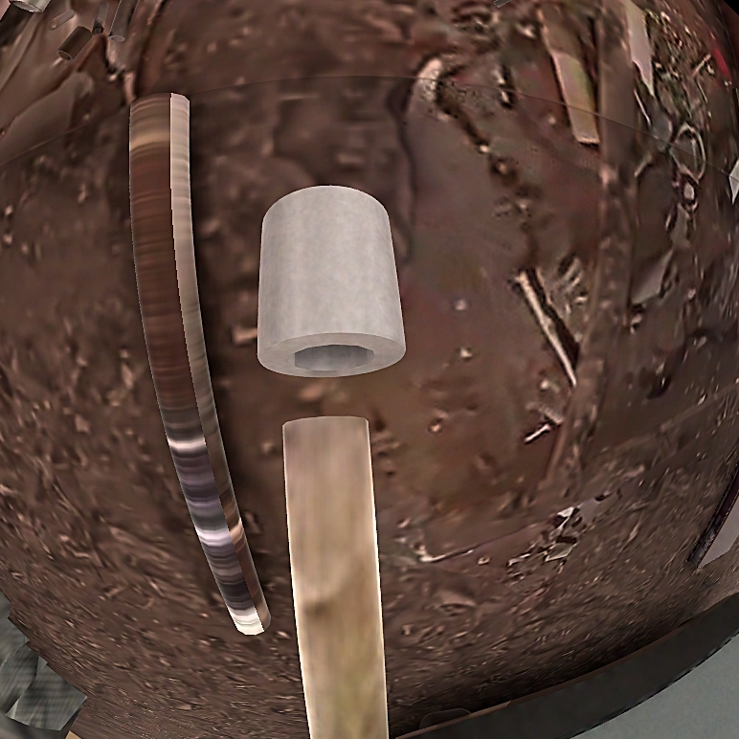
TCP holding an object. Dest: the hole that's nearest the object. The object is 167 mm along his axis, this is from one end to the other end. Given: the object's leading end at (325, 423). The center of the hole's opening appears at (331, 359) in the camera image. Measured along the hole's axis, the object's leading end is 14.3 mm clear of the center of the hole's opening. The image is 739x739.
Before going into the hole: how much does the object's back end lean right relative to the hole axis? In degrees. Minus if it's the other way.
0
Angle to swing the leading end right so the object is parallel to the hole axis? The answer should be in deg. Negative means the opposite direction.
0
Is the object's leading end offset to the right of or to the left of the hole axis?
left
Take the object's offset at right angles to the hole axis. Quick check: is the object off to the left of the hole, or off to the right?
It's off to the left.
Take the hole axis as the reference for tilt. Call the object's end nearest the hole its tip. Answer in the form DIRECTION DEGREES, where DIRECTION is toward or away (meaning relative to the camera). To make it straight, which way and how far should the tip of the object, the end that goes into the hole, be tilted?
toward 2
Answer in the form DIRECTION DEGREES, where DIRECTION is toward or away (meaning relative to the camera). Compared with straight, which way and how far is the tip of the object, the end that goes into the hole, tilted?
away 2
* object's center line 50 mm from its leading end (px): (341, 645)
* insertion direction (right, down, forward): [-0.06, -0.97, 0.24]
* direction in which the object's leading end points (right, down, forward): [-0.07, -0.96, 0.27]
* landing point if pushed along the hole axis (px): (322, 360)
